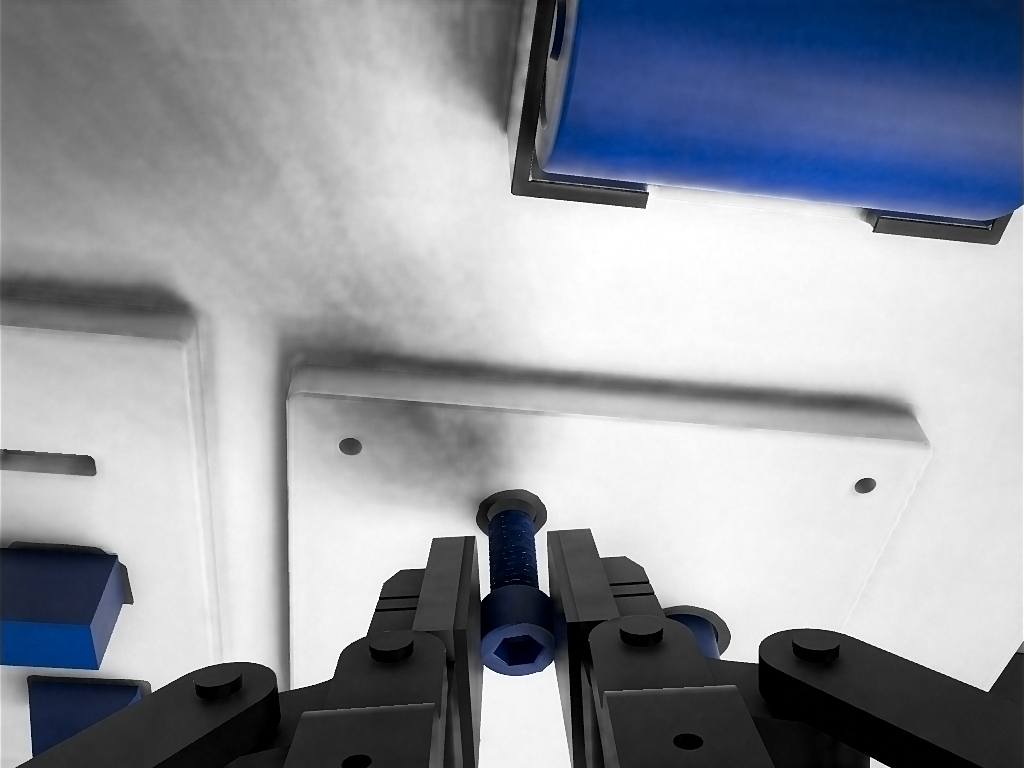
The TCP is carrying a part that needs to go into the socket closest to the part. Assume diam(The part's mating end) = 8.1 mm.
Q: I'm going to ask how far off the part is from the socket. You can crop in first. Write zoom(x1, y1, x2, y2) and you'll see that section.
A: zoom(420, 440, 650, 670)
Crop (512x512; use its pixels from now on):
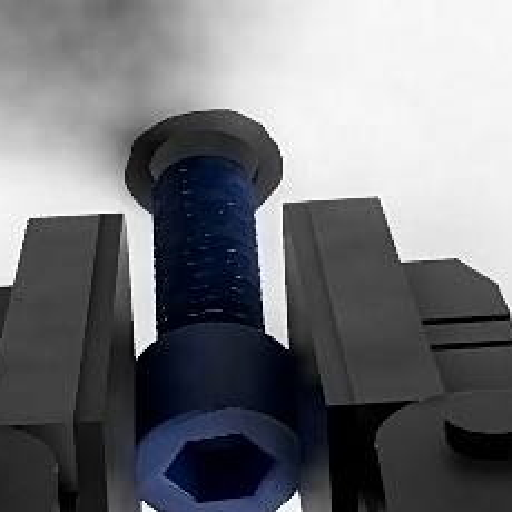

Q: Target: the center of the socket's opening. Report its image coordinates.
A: (204, 169)

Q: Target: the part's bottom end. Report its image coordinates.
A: (202, 188)

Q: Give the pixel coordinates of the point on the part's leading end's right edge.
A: (253, 185)

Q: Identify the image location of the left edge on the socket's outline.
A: (149, 172)

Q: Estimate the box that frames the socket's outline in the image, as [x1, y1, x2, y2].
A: [149, 129, 259, 208]

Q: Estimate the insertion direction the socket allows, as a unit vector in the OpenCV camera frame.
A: [-0.03, -0.60, 0.80]

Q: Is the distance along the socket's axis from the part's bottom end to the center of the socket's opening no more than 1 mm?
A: Yes

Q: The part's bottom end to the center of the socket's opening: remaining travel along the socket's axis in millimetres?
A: 0.5 mm

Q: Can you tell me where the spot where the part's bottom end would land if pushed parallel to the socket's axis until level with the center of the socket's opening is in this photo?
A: (202, 184)

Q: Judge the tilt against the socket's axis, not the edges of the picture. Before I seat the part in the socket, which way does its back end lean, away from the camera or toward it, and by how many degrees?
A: Toward the camera, by 2 degrees.

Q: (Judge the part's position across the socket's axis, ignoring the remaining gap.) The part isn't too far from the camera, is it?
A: Yes, it is.

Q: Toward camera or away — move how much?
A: 1.6 mm toward the camera.
